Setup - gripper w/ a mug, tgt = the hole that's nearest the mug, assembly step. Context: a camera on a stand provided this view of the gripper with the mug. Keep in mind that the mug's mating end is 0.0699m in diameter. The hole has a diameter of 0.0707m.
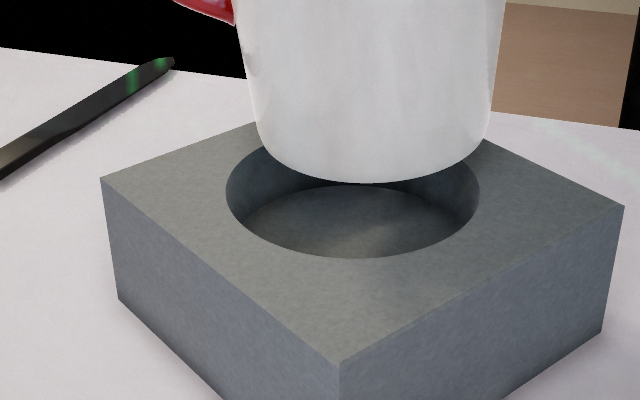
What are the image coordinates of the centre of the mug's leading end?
x=372, y=126

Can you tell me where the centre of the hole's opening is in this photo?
x=352, y=185

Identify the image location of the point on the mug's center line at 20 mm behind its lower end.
x=370, y=62

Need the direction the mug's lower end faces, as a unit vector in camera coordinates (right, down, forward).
[0.06, 0.84, 0.53]

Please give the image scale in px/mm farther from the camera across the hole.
1.8

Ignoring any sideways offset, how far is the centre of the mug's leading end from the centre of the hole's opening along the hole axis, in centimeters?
0.9 cm

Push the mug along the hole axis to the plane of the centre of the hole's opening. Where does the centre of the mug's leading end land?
x=371, y=152

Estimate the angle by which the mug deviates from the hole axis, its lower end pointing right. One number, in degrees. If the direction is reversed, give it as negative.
3

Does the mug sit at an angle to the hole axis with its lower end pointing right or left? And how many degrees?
3 degrees right

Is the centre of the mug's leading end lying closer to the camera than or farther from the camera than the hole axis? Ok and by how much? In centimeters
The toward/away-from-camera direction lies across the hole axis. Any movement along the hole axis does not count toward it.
1.9 cm farther

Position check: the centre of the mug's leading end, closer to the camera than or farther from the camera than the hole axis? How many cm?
1.9 cm farther

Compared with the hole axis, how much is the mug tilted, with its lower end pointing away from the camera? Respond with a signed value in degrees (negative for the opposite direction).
1

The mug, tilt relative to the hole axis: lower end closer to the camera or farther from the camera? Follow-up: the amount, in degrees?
1 degree farther
